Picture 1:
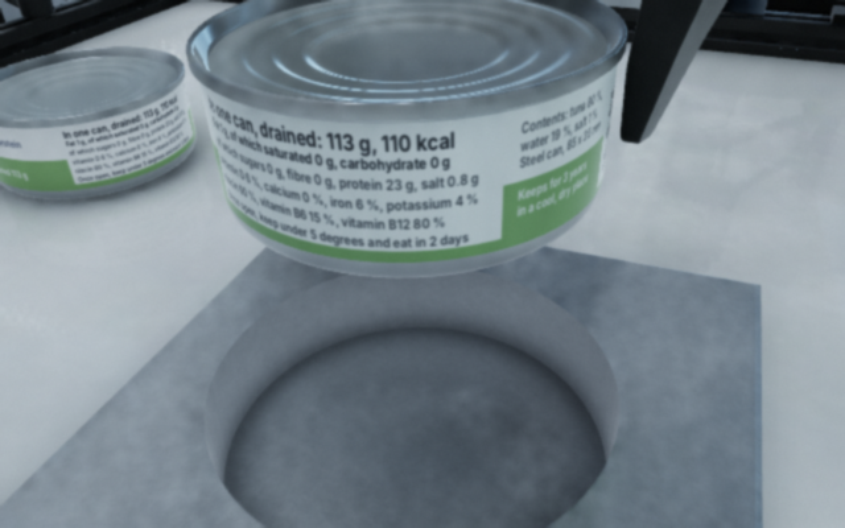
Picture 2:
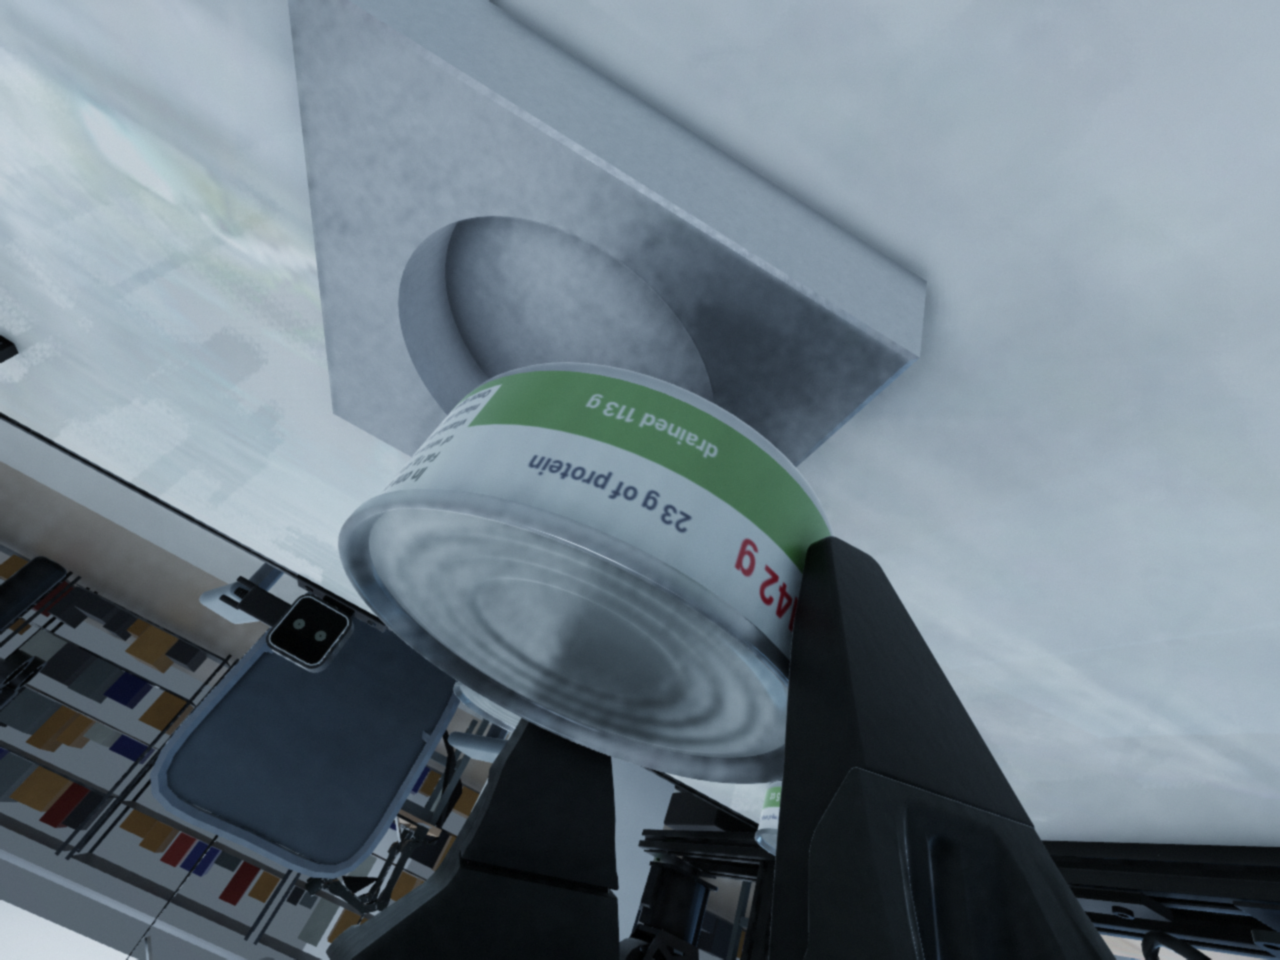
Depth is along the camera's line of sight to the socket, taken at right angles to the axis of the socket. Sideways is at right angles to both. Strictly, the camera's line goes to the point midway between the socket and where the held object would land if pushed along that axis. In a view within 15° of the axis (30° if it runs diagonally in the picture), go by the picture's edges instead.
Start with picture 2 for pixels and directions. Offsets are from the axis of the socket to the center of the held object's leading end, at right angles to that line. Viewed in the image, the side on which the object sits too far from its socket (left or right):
Right
